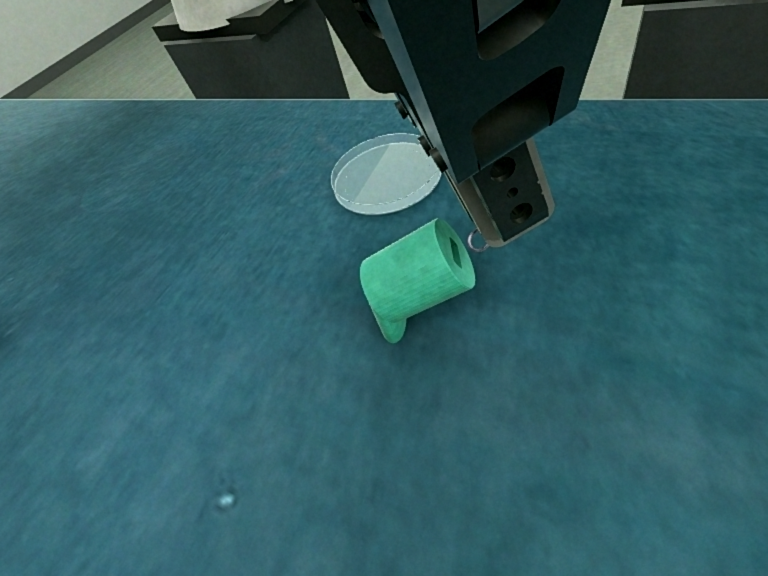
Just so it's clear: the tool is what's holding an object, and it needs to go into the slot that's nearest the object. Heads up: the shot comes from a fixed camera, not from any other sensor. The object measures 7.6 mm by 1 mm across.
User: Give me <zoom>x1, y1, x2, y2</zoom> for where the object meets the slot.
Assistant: <zoom>410, 210, 510, 310</zoom>
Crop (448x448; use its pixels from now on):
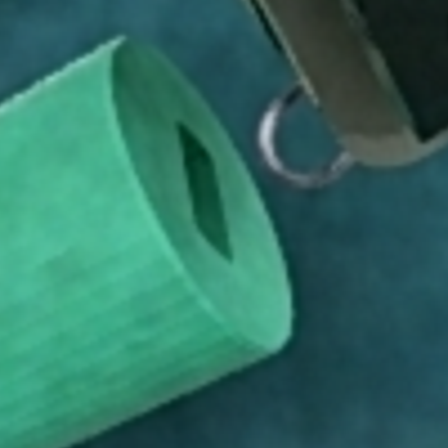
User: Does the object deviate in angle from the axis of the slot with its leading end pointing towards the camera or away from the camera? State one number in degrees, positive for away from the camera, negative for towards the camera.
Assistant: -7
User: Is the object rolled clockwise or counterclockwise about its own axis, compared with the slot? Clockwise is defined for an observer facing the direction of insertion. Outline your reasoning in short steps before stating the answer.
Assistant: Across its leading end, its midline runs from [245, 140] to [288, 200]
Matched to the slot, that would run from [252, 146] to [281, 194]
So it's rolled about 23° counterclockwise
=> Counterclockwise
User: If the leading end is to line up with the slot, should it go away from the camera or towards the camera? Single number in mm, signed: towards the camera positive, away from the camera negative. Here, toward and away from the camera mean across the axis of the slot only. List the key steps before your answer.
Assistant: Leading end at [266, 169], slot at [204, 191]
Gap along the axis ≈ 6.4 mm
Pushed straight in, it lands at [192, 207]
Its miss has a component of 18.0 px towards the camera
Scale that way ≈ 3.91 px/mm
Offset = 18.0 / 3.91 = 4.6 mm
=> -4.6
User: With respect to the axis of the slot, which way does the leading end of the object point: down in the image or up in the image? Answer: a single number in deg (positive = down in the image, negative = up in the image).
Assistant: +12
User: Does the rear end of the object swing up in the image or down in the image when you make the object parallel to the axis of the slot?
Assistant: Down
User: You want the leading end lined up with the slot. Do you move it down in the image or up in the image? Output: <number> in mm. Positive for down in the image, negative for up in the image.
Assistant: -0.7
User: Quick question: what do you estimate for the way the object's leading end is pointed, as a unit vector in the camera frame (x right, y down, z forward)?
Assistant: [-0.72, 0.60, 0.35]
